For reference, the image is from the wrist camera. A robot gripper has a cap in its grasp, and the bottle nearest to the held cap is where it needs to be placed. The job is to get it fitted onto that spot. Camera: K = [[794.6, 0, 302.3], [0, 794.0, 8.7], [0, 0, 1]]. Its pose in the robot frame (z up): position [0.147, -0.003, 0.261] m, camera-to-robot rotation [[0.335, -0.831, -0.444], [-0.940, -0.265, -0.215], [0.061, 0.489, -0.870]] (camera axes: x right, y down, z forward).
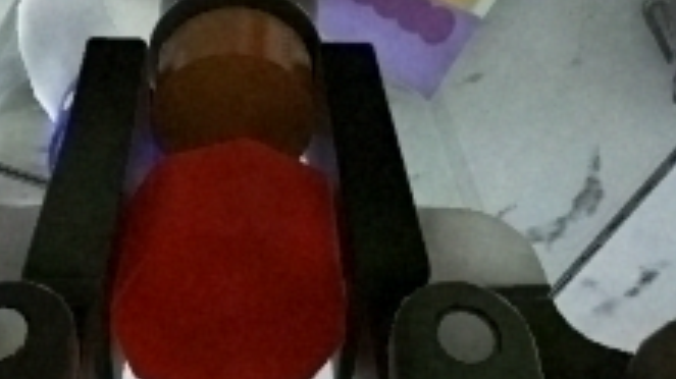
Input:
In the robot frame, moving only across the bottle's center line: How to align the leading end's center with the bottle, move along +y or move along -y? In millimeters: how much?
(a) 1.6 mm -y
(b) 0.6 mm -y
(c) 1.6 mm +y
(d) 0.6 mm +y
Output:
c
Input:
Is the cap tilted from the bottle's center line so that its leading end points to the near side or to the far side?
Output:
far side
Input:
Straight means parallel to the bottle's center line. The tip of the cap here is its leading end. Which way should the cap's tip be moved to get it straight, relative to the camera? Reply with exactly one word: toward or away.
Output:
toward
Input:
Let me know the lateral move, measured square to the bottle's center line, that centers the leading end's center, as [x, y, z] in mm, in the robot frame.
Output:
[4.6, 1.6, 0.0]
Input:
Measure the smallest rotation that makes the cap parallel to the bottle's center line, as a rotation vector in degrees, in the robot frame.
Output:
[1, -4, 0]
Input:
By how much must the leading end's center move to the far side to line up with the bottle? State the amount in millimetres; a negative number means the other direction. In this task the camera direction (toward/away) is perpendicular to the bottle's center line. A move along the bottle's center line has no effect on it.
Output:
-4.8
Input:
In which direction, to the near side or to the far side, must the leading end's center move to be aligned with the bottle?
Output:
near side
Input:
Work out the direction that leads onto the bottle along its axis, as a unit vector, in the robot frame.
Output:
[0.00, 0.00, -1.00]
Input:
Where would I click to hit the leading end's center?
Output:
(233, 228)
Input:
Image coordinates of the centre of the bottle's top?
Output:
(233, 122)
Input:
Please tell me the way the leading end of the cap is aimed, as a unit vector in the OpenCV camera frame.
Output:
[-0.07, -0.43, 0.90]
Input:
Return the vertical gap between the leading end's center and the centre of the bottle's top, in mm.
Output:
12.9
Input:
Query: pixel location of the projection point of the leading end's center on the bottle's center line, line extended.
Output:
(231, 195)
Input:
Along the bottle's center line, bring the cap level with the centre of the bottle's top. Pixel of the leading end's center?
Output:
(235, 153)
